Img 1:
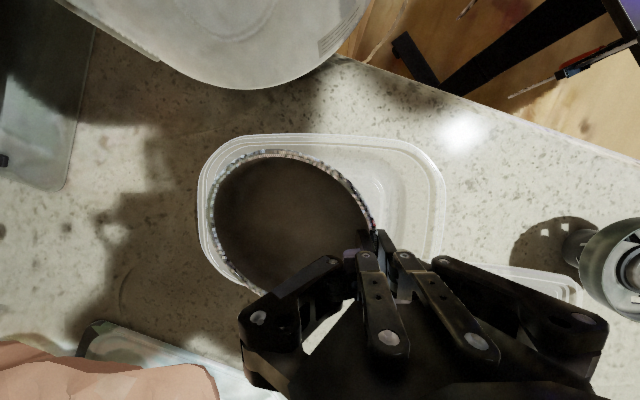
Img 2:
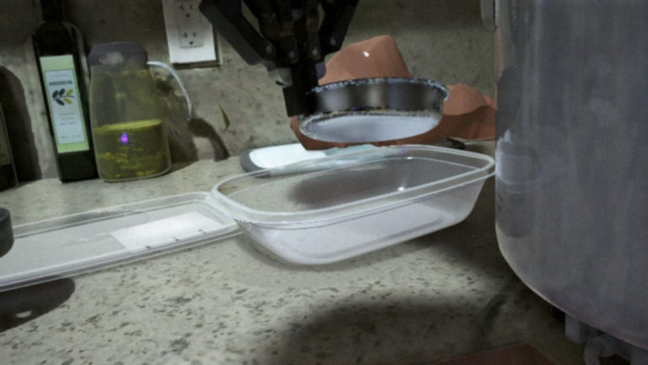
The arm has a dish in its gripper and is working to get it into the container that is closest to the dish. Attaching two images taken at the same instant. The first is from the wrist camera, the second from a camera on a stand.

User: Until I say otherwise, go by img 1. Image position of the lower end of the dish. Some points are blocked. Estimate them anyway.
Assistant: [297, 223]

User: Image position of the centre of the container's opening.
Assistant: [317, 218]

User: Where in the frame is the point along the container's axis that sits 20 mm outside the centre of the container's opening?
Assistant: [316, 223]

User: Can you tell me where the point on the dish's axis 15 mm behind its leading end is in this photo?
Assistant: [290, 232]

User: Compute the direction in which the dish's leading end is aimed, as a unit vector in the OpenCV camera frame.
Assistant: [0.25, -0.38, 0.89]

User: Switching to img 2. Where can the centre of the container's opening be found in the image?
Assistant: [356, 173]

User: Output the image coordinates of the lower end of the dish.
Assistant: [370, 131]

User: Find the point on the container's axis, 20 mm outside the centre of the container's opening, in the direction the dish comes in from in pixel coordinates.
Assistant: [354, 149]

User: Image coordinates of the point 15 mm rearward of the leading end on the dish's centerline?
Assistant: [369, 114]

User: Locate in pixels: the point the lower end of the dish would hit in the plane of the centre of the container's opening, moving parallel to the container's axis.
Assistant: [372, 170]

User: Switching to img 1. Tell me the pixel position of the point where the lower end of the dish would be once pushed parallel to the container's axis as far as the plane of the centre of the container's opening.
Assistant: [302, 215]

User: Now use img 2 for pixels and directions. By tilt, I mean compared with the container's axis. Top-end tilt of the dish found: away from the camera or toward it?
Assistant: The top end is tilted 19° away from the camera.

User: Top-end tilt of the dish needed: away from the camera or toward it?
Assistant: The top end needs tilting 19° toward the camera.

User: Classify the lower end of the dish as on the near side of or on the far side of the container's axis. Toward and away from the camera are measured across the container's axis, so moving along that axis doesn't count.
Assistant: Far side

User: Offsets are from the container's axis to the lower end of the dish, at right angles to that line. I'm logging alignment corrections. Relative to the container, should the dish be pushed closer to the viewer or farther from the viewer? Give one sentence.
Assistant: It should be pushed closer to the viewer.

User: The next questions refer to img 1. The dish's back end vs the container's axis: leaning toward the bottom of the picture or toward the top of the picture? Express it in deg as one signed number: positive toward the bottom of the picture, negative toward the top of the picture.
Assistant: +15

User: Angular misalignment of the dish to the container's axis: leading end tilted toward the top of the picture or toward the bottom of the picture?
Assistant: Up
